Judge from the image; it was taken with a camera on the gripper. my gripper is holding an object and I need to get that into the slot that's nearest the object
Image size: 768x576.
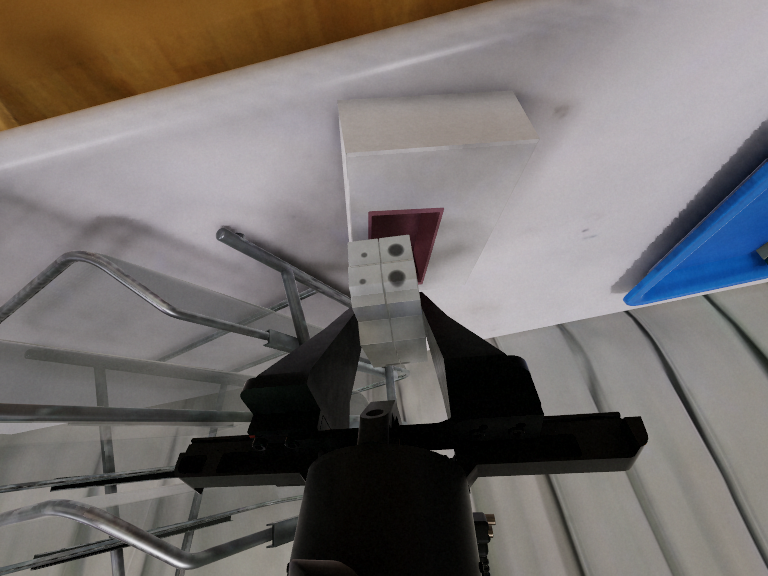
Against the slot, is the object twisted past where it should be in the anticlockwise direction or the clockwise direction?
anticlockwise
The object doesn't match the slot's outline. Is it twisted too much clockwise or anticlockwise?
anticlockwise
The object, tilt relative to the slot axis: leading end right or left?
right
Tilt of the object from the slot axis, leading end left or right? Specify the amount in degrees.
3.1° right
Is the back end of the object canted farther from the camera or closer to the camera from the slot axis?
closer
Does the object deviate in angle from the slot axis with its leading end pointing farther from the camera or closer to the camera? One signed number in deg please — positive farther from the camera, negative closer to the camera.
+3.7
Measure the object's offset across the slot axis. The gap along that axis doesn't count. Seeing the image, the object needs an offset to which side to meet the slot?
The right
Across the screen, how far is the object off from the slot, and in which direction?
10.6 mm to the left
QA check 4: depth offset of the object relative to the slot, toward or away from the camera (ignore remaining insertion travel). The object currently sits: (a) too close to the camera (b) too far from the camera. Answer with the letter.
a
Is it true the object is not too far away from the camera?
Yes
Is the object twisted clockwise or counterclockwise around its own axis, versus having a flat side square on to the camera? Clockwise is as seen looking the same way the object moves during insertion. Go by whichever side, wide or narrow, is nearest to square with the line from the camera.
counterclockwise
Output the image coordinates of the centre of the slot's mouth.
(400, 254)
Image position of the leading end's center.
(386, 272)
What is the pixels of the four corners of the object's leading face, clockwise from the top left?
(347, 241), (408, 230), (416, 296), (370, 303)
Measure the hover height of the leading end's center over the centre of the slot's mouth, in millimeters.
12.9
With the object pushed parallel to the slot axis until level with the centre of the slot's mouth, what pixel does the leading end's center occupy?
(383, 255)
